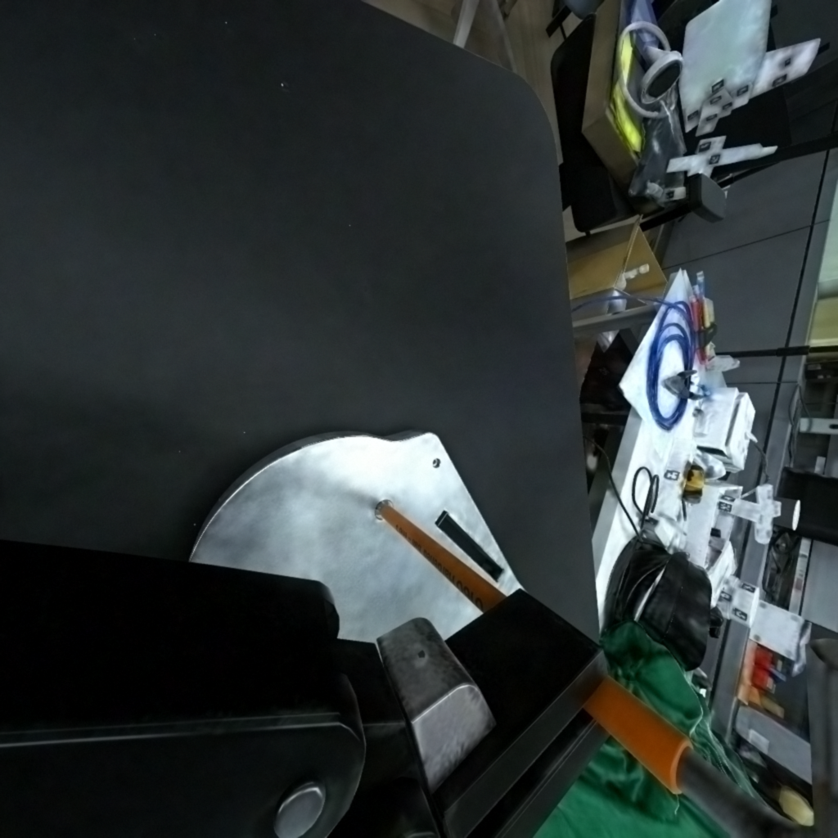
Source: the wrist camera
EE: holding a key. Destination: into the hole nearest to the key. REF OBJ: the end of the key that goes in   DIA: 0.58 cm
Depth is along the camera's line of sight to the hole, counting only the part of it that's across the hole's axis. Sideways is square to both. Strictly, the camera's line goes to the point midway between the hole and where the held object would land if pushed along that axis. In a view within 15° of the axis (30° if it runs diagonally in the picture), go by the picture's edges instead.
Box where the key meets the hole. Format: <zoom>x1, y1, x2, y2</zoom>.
<zoom>330, 440, 430, 540</zoom>
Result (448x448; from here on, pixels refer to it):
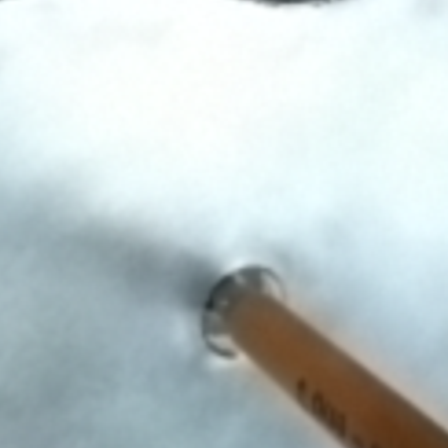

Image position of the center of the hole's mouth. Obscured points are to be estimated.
[244, 312]

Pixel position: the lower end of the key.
[226, 296]

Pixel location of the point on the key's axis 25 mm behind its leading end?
[296, 355]

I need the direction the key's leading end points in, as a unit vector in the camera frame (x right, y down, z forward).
[-0.46, 0.00, 0.89]

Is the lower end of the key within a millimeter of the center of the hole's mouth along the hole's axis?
Yes

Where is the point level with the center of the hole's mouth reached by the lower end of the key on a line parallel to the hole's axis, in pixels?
[225, 295]

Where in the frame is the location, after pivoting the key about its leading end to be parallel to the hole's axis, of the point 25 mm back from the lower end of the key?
[312, 370]

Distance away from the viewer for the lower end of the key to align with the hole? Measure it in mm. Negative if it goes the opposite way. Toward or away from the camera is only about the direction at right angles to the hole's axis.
4.3

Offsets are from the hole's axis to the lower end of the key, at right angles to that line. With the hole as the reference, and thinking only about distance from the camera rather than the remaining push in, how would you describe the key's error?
Closer to the camera than the target

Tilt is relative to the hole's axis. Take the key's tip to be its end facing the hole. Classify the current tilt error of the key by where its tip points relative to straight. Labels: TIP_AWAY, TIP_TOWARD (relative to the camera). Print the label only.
TIP_AWAY

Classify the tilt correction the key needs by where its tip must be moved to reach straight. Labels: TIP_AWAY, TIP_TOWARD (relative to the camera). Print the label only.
TIP_TOWARD

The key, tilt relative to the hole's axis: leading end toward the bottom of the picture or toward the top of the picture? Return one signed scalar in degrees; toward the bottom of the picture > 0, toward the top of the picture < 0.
0
